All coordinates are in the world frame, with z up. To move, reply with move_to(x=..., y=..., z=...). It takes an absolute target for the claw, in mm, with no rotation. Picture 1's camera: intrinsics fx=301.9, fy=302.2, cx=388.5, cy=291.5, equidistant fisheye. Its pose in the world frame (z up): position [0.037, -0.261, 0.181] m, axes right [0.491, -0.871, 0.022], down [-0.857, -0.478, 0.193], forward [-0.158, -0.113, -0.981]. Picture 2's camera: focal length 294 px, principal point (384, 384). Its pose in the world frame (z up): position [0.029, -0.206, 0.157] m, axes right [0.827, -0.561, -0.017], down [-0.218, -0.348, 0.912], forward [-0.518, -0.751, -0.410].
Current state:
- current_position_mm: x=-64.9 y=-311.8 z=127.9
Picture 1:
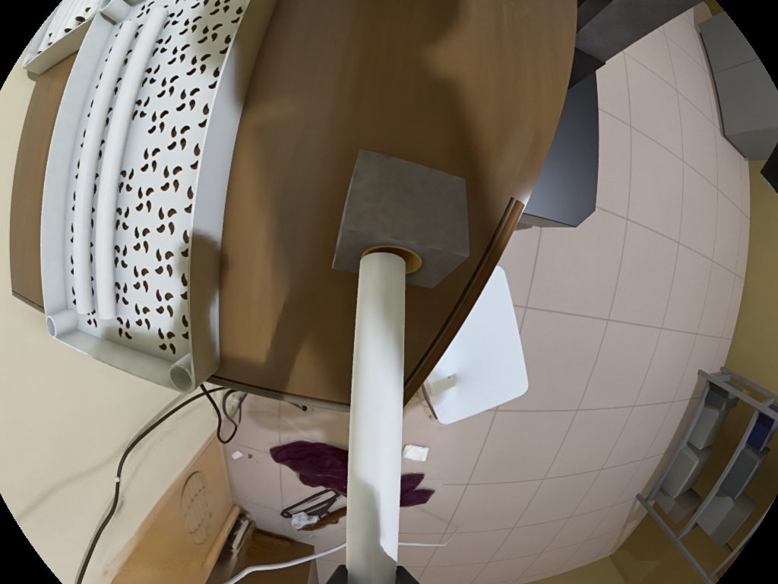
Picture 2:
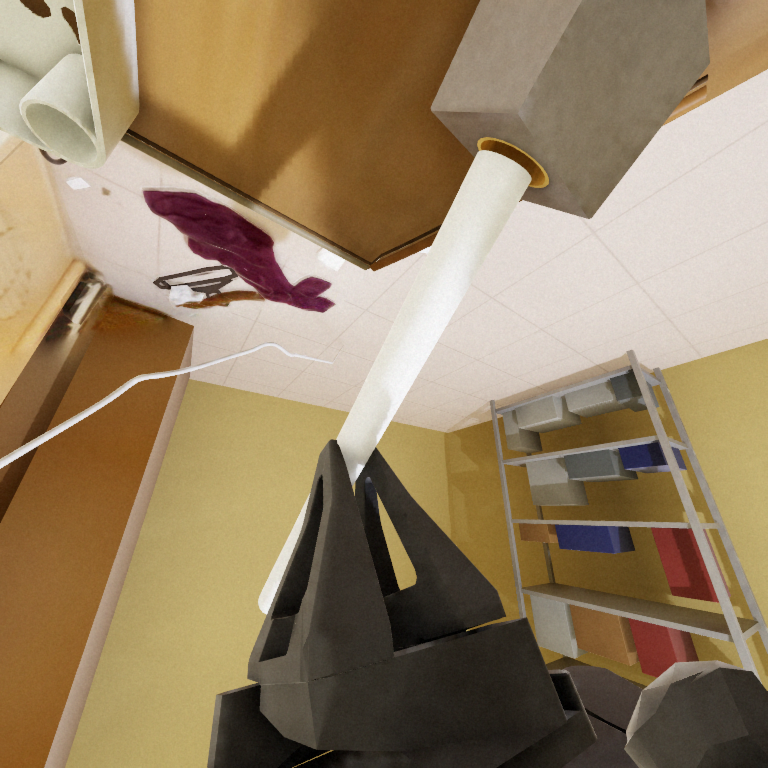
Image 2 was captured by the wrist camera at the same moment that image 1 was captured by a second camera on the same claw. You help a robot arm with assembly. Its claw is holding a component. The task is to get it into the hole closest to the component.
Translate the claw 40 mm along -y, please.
move_to(x=-64.9, y=-351.8, z=127.9)

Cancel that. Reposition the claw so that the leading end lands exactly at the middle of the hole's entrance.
move_to(x=-62.7, y=-314.5, z=124.5)
